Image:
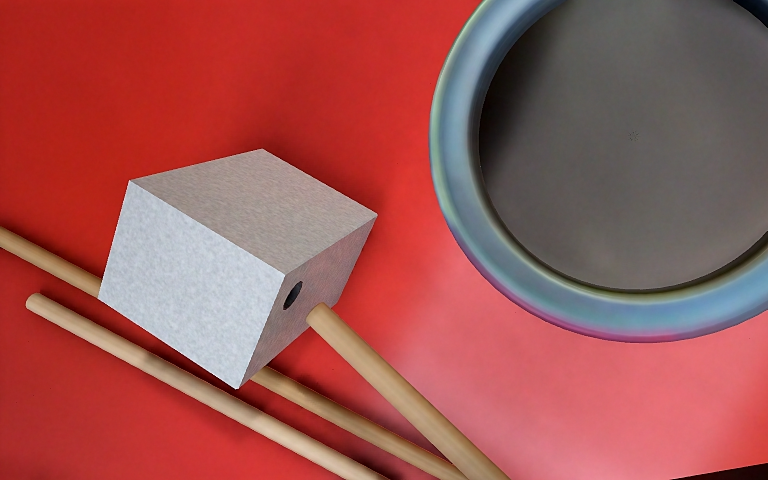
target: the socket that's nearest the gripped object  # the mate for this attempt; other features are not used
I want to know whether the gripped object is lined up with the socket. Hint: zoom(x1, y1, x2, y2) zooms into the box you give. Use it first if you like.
zoom(240, 230, 430, 420)
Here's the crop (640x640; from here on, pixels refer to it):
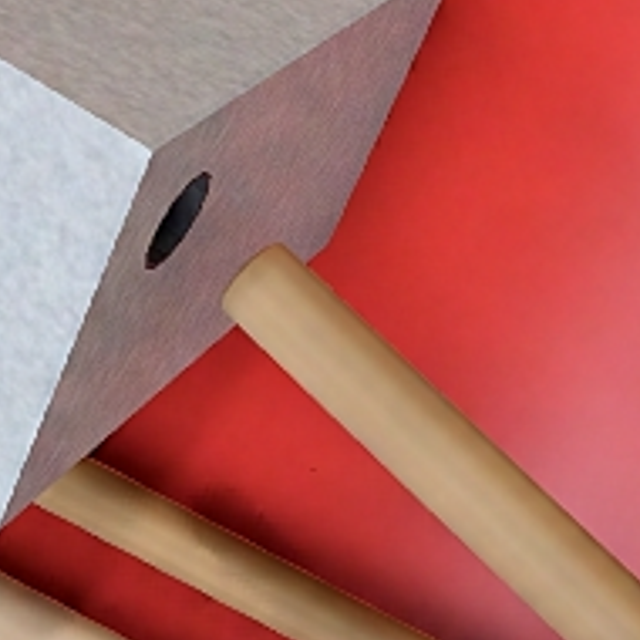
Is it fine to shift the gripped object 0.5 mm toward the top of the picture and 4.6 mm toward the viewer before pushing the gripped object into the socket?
No. Swing the gripped object's tail end 12 degrees toward the top of the picture and 2 degrees away from the viewer, pivoting on its leading end. Then make that move, and push it straight in.
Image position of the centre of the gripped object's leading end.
[249, 272]
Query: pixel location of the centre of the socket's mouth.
[178, 220]
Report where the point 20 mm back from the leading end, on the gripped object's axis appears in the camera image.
[442, 456]
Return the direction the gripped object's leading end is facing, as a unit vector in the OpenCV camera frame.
[-0.73, -0.64, 0.24]
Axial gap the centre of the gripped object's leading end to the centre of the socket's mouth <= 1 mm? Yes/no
no
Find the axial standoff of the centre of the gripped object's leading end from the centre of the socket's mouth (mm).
5.6
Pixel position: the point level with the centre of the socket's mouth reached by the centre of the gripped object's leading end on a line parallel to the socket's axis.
[188, 234]
